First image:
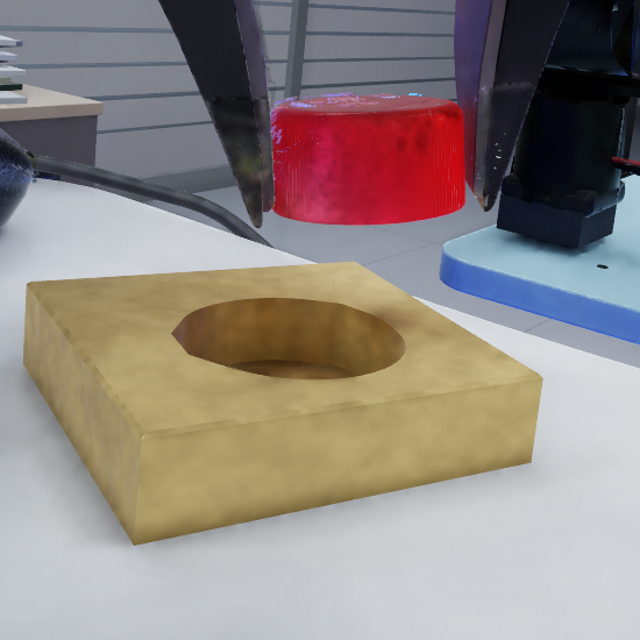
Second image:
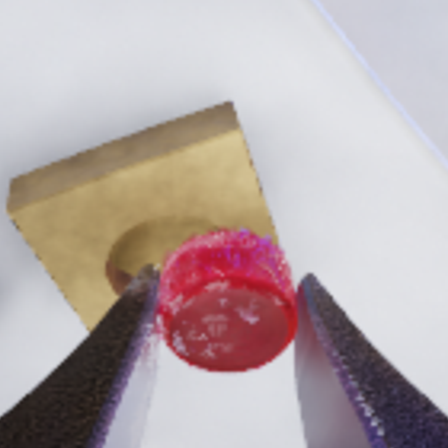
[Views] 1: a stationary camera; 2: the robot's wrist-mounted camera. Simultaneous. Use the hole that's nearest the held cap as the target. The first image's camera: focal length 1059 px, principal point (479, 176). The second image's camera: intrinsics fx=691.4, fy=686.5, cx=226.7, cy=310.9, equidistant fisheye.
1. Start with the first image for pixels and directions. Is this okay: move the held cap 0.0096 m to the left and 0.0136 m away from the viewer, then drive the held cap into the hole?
No. That move goes the wrong way. Tilt the held cap's rear end 7 degrees to the right and 2 degrees toward the viewer, pivoting on its leading end. Shift the held cap 0.0096 m to the left and 0.0136 m toward the viewer. Then slide it straight in.
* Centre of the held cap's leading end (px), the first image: (365, 210)
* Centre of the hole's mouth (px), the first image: (292, 334)
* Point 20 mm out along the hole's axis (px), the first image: (304, 209)
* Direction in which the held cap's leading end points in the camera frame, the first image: [0.01, 0.99, 0.17]
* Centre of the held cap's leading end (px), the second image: (224, 275)
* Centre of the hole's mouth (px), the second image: (171, 265)
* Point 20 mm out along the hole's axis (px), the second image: (177, 320)
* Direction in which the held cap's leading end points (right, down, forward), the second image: [-0.02, -0.69, 0.72]
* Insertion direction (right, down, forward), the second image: [-0.14, -0.73, 0.67]
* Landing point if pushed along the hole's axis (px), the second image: (215, 229)
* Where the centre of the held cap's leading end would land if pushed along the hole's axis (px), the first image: (354, 310)
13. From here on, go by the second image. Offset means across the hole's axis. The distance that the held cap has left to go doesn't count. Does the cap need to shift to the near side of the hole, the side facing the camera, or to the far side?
far
